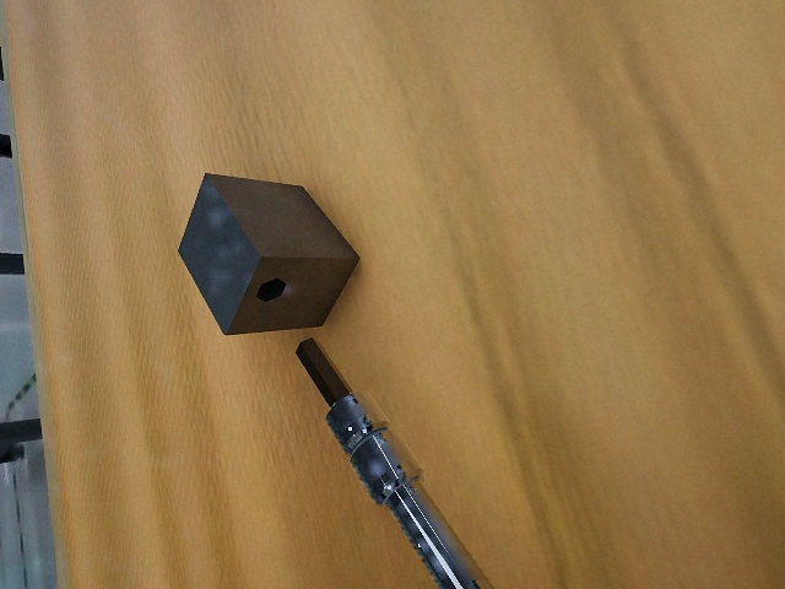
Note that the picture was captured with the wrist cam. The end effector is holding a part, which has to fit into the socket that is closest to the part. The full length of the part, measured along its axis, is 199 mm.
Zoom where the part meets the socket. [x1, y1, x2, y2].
[170, 230, 400, 460]
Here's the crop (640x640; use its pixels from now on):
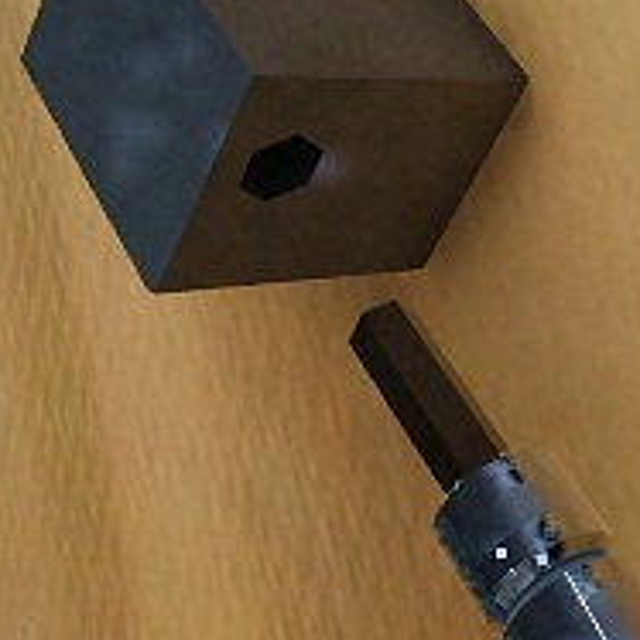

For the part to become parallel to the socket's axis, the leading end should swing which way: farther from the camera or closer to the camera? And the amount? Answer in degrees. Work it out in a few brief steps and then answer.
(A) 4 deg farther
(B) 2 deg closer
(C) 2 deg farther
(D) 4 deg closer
Leading end at [377, 321]
30 mm back along its center line: [538, 562]
If it were straight, that would be at [542, 572]
The difference has a component of 9.6 px closer to the camera
At about 4.13 px/mm, that's 9.6 / 4.13 = 2.3 mm
Its back end leans asin(2.3 / 30) = 4° that way, so its leading end points farther from the camera
Final answer: D

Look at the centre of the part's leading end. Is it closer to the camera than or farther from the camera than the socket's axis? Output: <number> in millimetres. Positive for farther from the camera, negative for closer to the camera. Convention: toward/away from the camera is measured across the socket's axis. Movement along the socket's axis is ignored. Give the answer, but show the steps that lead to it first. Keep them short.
Leading end at [377, 321], socket at [281, 168]
Gap along the axis ≈ 20.0 mm
Pushed straight in, it lands at [286, 180]
Its miss has a component of 13.0 px farther from the camera
Scale that way ≈ 6.05 px/mm
Offset = 13.0 / 6.05 = 2.1 mm
Final answer: 2.1

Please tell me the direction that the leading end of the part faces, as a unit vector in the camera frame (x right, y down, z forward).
[-0.54, -0.63, 0.56]
